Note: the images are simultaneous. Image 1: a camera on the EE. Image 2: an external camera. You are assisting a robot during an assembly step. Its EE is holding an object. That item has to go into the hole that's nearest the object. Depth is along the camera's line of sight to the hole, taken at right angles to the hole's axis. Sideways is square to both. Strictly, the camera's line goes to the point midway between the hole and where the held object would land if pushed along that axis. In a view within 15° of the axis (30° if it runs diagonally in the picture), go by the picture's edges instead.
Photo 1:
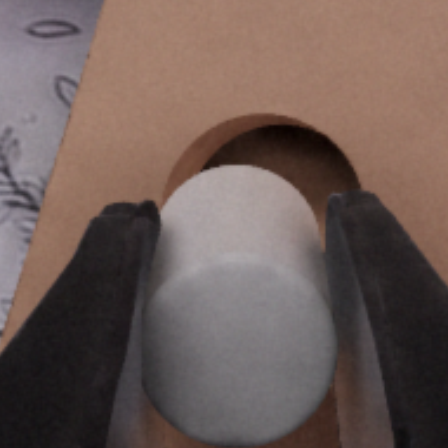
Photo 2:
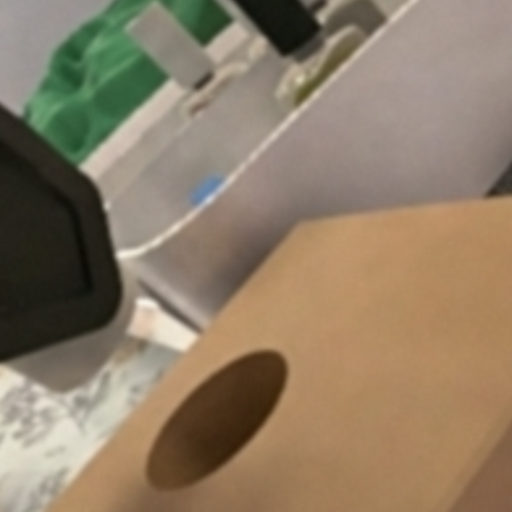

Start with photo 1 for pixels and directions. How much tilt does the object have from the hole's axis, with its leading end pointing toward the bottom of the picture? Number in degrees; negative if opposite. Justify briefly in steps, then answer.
Leading end at x=236, y=246
20 mm back along its center line: x=236, y=316
If it were straight, that would be at x=197, y=244
The difference has a component of 72.4 px toward the bottom of the picture
At about 13.17 px/mm, that's 72.4 / 13.17 = 5.5 mm
Its back end leans asin(5.5 / 20) = 16° that way, so its leading end points toward the top of the picture
Answer: -16
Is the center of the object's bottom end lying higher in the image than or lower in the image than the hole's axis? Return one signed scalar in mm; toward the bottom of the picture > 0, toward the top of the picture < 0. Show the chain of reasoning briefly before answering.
Leading end at x=236, y=246, hole at x=262, y=217
Gap along the axis ≈ 17.2 mm
Pushed straight in, it lands at x=262, y=247
Its miss has a component of 30.4 px toward the bottom of the picture
Scale that way ≈ 10.34 px/mm
Offset = 30.4 / 10.34 = 2.9 mm
Answer: 2.9
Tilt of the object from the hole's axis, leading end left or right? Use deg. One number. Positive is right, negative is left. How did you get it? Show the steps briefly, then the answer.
Leading end at x=236, y=246
20 mm back along its center line: x=236, y=316
If it were straight, that would be at x=197, y=244
The difference has a component of 37.4 px right
At about 12.79 px/mm, that's 37.4 / 12.79 = 2.9 mm
Its back end leans asin(2.9 / 20) = 8° that way, so its leading end points left
Answer: -8
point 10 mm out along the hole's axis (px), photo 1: x=247, y=214
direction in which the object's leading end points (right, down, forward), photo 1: [-0.03, -0.10, 0.99]
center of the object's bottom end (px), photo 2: x=88, y=328
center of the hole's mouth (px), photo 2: x=213, y=417
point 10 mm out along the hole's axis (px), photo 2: x=152, y=355
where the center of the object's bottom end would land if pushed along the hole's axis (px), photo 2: x=200, y=438
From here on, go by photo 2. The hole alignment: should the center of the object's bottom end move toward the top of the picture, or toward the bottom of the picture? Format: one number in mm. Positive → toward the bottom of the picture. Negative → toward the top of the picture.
-2.6
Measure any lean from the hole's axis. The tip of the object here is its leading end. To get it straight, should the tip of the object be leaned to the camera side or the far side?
Lean it 15° to the camera side.
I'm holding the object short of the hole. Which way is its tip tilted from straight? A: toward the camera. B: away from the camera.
B
